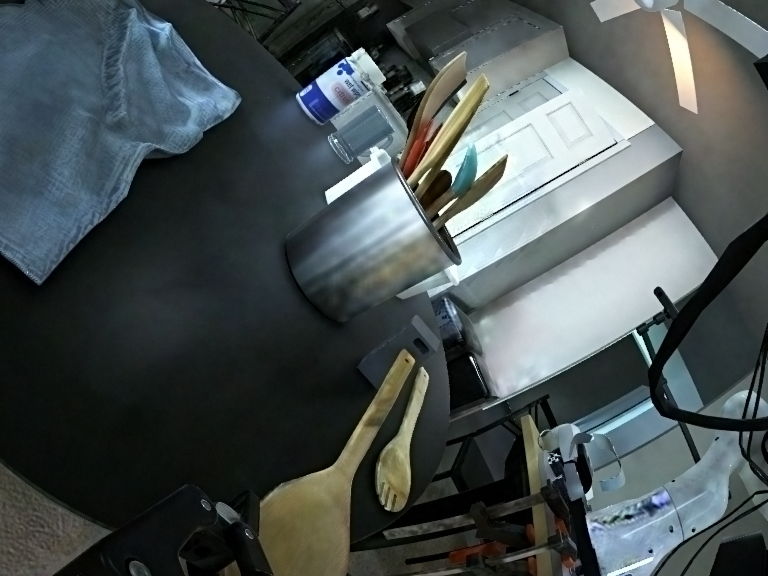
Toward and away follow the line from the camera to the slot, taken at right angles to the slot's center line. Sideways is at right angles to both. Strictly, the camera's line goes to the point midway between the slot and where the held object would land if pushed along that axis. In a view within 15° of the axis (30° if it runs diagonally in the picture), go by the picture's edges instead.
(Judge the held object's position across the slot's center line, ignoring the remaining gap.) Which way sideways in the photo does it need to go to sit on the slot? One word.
right

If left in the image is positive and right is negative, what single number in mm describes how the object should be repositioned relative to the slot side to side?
-8 mm

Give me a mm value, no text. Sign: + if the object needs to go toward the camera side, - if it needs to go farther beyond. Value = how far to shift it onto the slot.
11

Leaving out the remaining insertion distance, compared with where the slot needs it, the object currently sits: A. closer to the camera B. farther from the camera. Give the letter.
B

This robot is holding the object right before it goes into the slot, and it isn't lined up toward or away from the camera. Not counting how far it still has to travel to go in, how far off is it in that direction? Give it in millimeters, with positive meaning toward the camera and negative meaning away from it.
-11 mm
